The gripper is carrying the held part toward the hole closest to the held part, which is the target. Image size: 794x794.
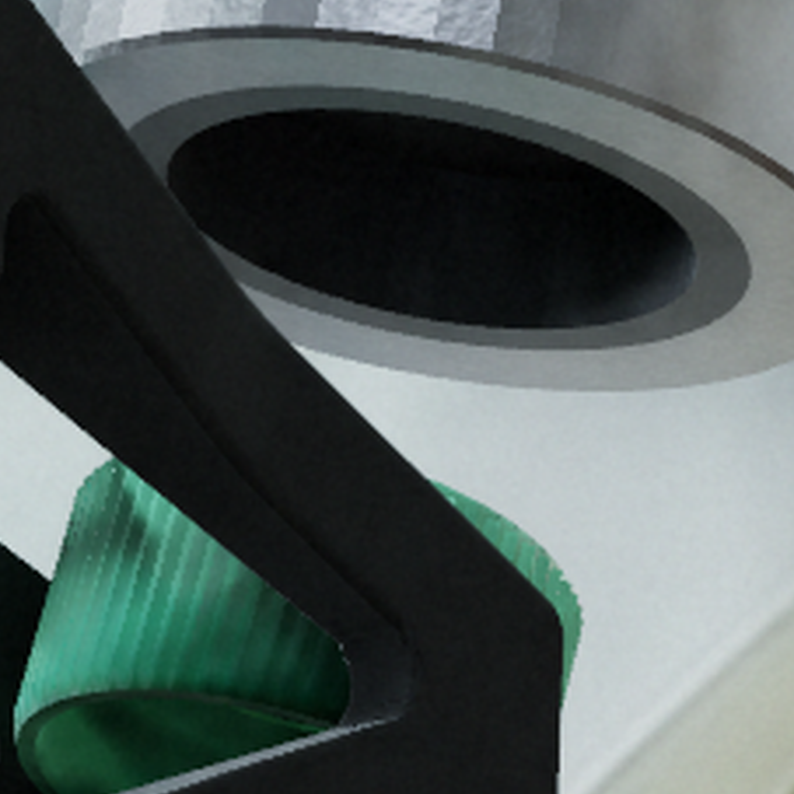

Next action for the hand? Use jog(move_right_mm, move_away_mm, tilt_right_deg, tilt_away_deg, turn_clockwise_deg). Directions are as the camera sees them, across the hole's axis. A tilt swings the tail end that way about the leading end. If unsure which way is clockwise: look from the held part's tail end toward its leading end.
jog(2.1, 2.0, 4, 3, 0)

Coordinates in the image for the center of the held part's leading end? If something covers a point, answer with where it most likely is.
(332, 549)

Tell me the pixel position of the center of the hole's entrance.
(431, 221)

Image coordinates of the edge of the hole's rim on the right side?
(696, 273)

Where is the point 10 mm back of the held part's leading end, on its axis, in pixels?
(292, 698)

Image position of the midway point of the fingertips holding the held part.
(354, 763)

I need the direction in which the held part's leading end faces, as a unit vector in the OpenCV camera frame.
[0.22, -0.88, 0.43]

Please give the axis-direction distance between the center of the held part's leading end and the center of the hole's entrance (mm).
22.9 mm

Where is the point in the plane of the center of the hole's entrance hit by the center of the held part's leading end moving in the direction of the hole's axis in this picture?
(400, 203)

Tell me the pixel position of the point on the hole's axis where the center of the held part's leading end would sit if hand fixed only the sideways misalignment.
(364, 566)
